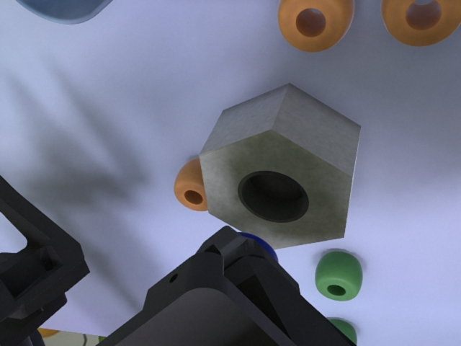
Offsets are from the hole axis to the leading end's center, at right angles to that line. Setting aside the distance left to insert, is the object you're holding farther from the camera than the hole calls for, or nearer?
Farther
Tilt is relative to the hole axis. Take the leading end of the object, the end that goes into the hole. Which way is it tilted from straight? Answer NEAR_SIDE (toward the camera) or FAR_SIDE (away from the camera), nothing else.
NEAR_SIDE
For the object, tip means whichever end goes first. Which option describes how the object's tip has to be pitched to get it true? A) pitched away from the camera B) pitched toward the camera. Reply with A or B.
A
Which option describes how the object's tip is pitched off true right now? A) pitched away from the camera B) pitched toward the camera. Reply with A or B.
B
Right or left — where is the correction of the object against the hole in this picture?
Right
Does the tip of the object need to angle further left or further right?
Further left
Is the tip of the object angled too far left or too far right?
Too far right
